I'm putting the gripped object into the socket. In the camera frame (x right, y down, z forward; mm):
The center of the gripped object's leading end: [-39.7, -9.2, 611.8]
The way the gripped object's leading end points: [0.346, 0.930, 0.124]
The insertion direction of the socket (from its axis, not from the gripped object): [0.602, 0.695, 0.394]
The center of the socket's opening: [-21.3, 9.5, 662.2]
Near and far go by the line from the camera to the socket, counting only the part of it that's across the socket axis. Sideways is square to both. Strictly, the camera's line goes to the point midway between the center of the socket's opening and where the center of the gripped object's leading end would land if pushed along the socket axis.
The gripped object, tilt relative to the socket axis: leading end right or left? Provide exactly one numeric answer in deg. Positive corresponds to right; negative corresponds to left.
-21
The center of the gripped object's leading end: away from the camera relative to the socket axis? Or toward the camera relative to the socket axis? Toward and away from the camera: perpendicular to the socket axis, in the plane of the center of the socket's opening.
toward
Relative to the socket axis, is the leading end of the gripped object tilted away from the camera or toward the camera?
toward
